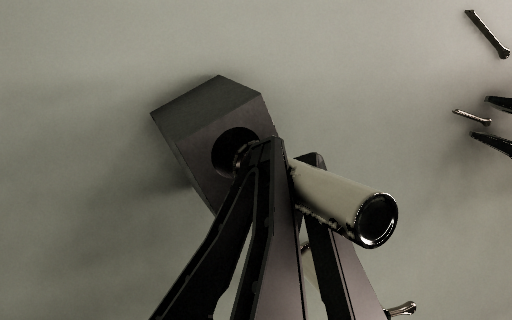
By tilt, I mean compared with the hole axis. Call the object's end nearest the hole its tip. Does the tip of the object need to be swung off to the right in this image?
Yes.
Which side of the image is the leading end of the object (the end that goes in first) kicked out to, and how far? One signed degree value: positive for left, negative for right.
3°
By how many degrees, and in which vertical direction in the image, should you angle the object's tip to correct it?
7° up
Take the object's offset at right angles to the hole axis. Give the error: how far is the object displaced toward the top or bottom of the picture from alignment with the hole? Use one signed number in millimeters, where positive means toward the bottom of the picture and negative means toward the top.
+2.0 mm
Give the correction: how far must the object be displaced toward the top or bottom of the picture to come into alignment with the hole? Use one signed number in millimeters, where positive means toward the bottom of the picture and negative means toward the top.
-2.0 mm
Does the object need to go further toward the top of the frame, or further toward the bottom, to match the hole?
Further toward the top
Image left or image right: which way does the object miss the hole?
Image right
